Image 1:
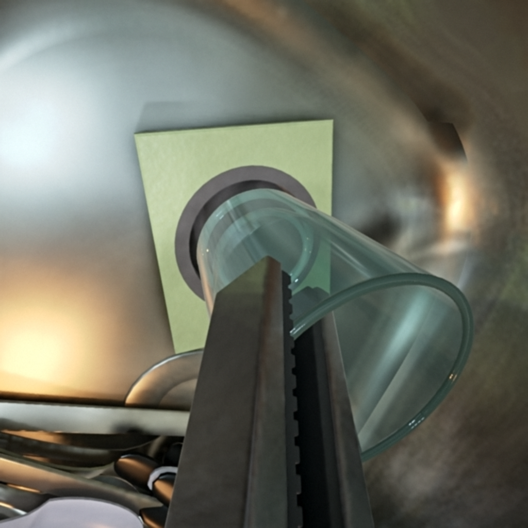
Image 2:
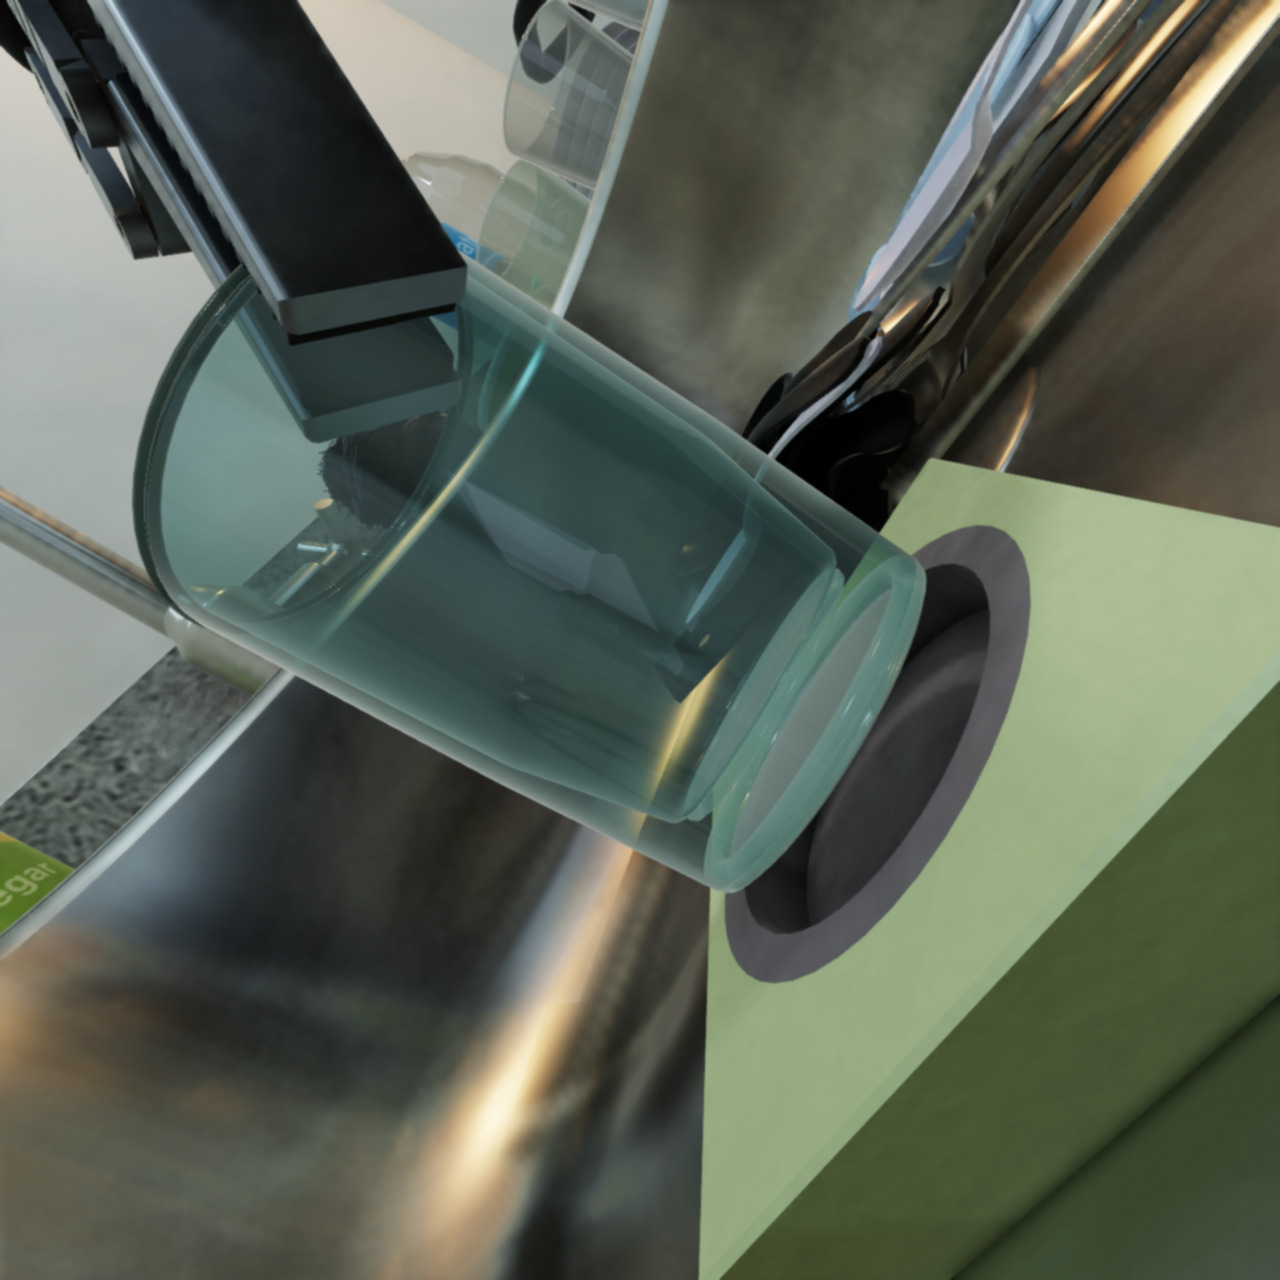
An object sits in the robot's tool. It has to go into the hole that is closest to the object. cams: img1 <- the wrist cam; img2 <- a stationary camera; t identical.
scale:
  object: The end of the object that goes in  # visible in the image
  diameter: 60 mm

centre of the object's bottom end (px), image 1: (256, 246)
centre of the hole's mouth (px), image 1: (252, 243)
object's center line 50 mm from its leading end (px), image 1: (300, 305)
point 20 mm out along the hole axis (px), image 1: (266, 257)
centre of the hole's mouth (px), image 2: (846, 739)
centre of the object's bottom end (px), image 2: (819, 728)
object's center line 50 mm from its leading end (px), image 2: (547, 566)
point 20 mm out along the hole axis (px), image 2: (735, 677)
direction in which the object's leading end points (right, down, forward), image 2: [0.86, 0.51, -0.08]
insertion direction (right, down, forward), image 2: [0.88, 0.48, 0.05]
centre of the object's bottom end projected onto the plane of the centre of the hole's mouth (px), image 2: (844, 741)
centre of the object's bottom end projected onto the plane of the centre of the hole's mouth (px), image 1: (253, 243)
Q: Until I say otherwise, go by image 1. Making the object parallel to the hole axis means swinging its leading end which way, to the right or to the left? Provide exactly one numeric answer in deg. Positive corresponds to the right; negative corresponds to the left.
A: 1
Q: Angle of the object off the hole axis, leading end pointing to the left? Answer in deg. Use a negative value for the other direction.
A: 1
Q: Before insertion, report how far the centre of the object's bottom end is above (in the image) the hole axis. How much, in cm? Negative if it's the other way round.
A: 0.01
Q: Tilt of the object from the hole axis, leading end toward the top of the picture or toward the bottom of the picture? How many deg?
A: up, 8 degrees
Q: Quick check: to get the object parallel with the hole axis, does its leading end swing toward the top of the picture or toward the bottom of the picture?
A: down
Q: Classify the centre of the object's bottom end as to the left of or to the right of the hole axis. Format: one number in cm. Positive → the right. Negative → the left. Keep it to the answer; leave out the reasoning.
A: 0.05
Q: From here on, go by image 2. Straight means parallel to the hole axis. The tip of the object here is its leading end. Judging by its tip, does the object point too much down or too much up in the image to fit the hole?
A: down
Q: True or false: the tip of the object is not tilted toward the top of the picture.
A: True
